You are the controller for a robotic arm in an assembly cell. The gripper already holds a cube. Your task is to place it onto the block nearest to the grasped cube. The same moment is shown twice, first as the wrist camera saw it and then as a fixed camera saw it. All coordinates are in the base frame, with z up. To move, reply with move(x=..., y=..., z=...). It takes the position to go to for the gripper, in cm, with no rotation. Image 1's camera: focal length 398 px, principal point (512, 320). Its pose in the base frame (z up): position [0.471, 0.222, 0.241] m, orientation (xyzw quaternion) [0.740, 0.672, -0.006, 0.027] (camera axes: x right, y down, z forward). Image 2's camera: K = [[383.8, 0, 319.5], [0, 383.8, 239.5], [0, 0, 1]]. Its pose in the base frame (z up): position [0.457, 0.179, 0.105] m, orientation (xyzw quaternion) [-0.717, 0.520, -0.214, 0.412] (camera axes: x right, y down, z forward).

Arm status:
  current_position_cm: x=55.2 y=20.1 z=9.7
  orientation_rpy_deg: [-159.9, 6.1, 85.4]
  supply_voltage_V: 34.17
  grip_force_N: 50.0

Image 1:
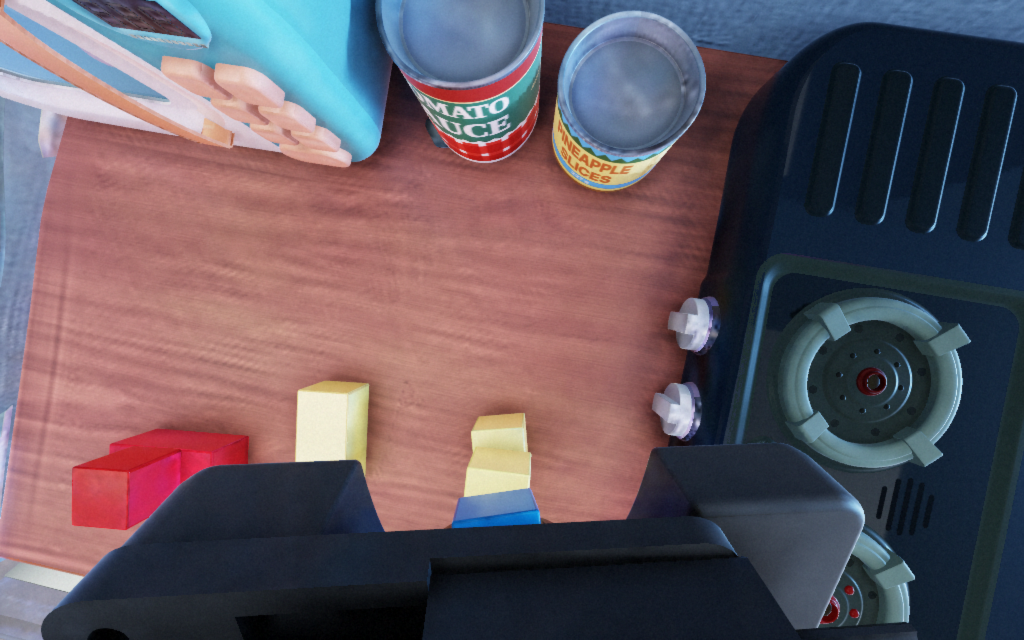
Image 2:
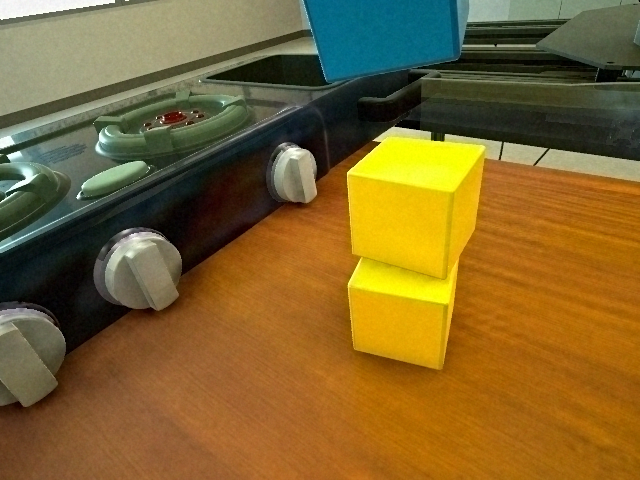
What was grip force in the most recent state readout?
50.0 N
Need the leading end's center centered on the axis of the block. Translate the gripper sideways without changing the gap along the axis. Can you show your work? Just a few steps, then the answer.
Now at x=55.2 y=20.1 z=9.7
Move by x=0.3 y=-0.4 z=0.0
x: 55.2 + 0.3 = 55.5
y: 20.1 - 0.4 = 19.7
z: 9.7 + 0.0 = 9.7
Final answer: move(x=55.5, y=19.7, z=9.7)
